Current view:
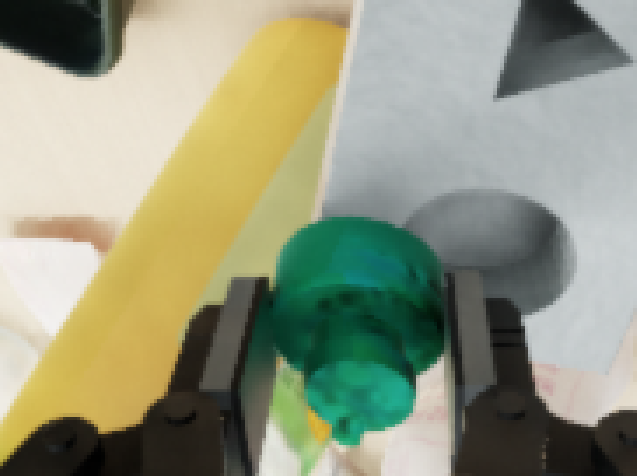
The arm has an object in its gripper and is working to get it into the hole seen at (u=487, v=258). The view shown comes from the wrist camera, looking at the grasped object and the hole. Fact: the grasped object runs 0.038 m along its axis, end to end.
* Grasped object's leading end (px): (361, 276)
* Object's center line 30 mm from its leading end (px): (360, 374)
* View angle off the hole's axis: 32.6°
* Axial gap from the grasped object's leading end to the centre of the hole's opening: 8.8 mm
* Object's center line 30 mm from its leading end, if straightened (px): (358, 366)
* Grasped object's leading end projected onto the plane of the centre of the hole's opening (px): (361, 253)
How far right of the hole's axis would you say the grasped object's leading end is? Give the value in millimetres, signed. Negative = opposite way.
-27.0
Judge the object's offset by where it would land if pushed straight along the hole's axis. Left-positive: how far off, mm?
27.0 mm
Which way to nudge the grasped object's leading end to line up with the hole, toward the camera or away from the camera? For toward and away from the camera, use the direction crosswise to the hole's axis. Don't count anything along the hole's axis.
Away
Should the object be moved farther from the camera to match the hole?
Yes
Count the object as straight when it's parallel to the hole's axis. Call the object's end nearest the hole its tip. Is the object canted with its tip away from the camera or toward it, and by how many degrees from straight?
Tip toward the camera, 3.4°
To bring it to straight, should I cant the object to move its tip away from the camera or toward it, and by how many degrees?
Tip away from the camera, 3.4°
